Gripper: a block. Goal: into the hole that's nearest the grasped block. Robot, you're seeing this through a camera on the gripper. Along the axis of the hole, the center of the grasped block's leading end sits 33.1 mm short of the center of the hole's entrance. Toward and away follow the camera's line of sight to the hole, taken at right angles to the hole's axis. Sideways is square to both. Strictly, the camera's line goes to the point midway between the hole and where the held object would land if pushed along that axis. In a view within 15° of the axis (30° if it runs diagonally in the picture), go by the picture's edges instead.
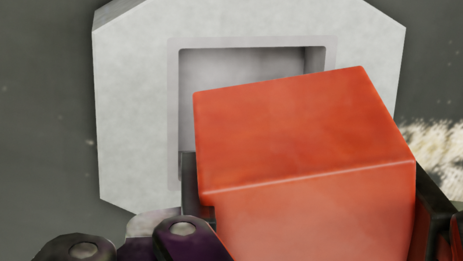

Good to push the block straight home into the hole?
No. Swing the block's rear end 7° to the right and 6° nearer to the camera, pivoting on its leading end. Turn it 11° clockwise, as seen from its rear end. Shift the block 5.1 mm to the left and 2.2 mm further from the camera. Then slide it straight in.
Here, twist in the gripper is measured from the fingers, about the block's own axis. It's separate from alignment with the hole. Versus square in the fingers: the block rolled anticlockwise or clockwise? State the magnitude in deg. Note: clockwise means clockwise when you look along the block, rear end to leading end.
anticlockwise, 9°
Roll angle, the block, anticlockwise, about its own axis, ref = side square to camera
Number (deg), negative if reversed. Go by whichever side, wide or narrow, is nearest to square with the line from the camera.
-7
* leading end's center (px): [284, 146]
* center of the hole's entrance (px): [250, 115]
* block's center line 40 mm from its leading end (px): [310, 242]
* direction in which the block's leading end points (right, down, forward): [-0.06, -0.51, 0.86]
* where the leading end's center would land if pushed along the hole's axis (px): [261, 103]
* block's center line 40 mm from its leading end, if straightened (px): [325, 222]
